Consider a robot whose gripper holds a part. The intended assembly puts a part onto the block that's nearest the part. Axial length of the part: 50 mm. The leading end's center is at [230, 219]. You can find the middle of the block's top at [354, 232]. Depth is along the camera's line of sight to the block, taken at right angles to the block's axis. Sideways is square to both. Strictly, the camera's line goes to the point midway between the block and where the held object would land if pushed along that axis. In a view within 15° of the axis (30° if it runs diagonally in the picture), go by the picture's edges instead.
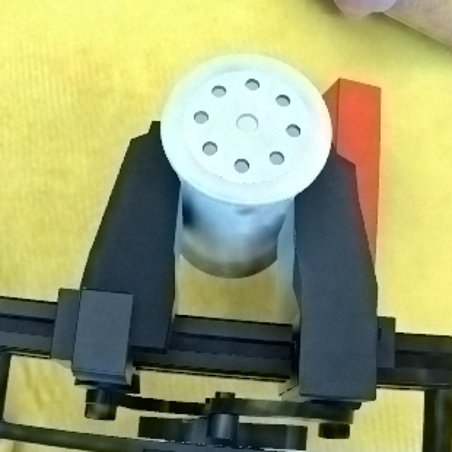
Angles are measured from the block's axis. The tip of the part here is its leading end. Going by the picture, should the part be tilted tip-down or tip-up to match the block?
tip-up
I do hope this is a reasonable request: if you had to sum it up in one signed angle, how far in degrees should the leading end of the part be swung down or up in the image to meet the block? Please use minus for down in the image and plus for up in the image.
+11°
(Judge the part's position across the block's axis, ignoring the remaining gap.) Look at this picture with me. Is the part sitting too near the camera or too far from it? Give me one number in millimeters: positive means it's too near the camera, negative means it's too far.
+28.8 mm
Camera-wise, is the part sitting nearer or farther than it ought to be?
nearer
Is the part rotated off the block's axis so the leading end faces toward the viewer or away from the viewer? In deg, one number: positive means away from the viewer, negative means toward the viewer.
5
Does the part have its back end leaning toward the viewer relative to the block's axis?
Yes
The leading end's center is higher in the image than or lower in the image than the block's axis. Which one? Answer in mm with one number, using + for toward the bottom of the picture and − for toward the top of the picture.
-18.5
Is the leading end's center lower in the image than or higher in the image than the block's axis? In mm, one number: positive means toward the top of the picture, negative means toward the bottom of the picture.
18.5
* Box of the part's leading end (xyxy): [168, 163, 291, 279]
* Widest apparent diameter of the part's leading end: 124 px
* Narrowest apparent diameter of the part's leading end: 116 px
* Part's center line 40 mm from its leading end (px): [243, 148]
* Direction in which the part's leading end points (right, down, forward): [-0.05, 0.29, 0.96]
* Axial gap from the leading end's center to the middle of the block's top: 3.3 mm
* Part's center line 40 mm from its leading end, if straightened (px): [282, 174]
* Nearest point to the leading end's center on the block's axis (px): [360, 229]
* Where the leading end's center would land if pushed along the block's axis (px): [227, 222]
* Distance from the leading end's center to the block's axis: 34.2 mm
